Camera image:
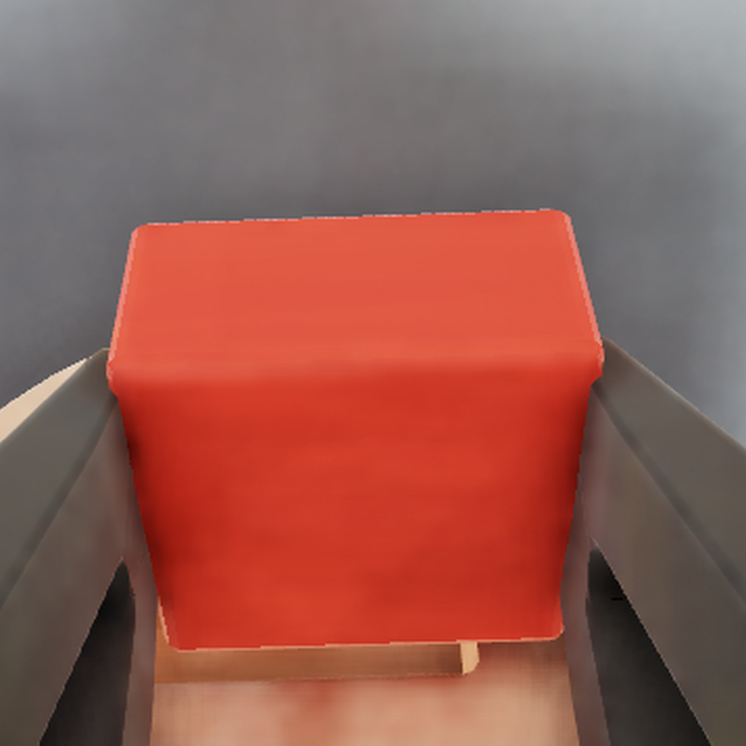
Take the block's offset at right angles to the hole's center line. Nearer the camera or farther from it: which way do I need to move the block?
Farther from it.
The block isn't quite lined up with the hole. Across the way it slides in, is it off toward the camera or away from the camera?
toward
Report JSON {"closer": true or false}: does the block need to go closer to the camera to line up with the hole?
{"closer": false}
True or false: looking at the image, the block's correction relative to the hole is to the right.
False
